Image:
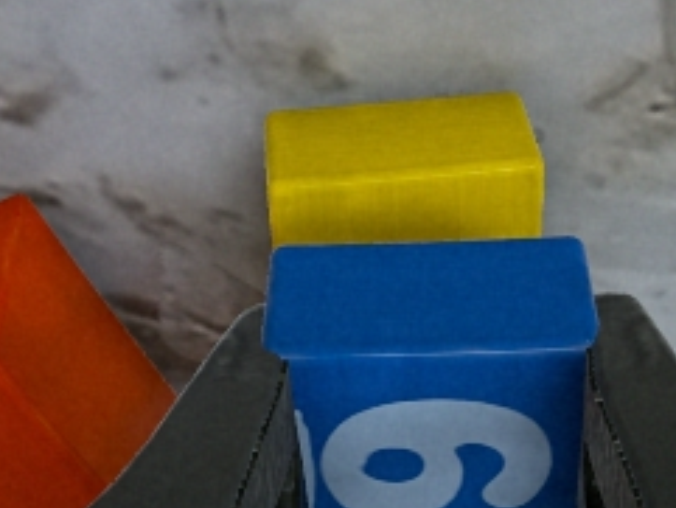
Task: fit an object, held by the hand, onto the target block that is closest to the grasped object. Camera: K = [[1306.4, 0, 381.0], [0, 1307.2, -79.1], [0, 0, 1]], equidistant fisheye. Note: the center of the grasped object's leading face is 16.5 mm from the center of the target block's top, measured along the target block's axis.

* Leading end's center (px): [430, 346]
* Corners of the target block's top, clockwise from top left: [266, 188], [547, 163], [538, 361], [288, 386]
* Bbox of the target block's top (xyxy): [266, 163, 547, 386]
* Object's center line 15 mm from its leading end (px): [433, 465]
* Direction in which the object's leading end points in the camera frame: [0.01, -0.44, 0.90]
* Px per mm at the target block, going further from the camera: 6.9
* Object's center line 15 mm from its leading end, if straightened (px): [451, 462]
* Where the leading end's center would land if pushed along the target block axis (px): [410, 240]
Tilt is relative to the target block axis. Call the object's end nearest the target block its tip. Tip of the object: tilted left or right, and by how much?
Right by 6°
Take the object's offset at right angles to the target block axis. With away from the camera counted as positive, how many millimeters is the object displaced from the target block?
-6 mm
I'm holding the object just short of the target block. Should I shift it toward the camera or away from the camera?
I should shift it away from the camera.
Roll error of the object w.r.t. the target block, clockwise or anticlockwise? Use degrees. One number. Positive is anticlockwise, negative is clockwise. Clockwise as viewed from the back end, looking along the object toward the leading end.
0
